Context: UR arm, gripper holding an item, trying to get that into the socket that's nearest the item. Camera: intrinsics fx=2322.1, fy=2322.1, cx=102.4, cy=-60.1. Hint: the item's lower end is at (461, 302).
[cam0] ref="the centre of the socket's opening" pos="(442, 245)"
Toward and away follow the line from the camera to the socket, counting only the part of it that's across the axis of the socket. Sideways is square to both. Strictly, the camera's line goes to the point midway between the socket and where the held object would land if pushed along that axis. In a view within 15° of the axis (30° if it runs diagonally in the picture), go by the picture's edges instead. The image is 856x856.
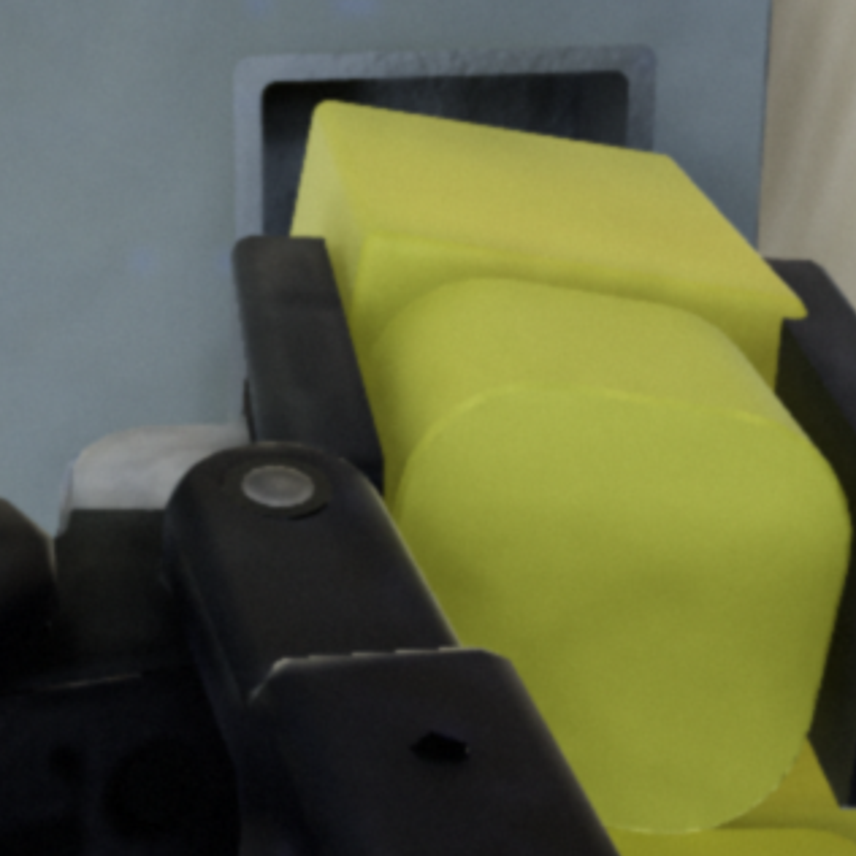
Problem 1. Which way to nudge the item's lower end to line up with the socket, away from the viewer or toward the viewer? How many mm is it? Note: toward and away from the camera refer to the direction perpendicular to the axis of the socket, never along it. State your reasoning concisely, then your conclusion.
Leading end at (461, 302), socket at (442, 245)
Gap along the axis ≈ 10.2 mm
Pushed straight in, it lands at (443, 251)
Its miss has a component of 5.9 px away from the viewer
Scale that way ≈ 10.18 px/mm
Offset = 5.9 / 10.18 = 0.6 mm
Answer: 0.6 mm toward
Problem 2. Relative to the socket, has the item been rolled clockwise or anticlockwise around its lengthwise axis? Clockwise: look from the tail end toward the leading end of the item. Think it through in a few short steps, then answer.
Across its leading end, its midline runs from (282, 272) to (640, 331)
Matched to the socket, that would run from (279, 306) to (644, 297)
So it's rolled about 11° clockwise
Answer: clockwise
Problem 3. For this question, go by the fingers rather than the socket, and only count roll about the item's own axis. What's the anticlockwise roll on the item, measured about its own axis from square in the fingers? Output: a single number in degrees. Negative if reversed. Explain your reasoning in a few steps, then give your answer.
Across its leading end, its midline runs from (282, 272) to (640, 331)
Square in the fingers, that would run from (280, 294) to (643, 309)
So it's rolled about 7° clockwise
Answer: -7
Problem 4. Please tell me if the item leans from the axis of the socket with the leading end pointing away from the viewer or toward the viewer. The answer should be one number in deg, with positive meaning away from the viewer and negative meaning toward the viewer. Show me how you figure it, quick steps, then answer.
If it were straight, the item would be seen about 28° from end-on
It's seen about 20° from end-on
Its tail end leans 28 - 20 = 8° toward the viewer, so its leading end points away from the viewer
Answer: 8
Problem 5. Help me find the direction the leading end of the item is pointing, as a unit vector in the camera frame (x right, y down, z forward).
[0.00, -0.17, 0.99]
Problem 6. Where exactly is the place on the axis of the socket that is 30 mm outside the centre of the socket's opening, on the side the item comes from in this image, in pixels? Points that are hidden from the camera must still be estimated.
(502, 408)
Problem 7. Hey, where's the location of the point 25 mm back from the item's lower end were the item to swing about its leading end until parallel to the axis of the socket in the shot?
(516, 449)
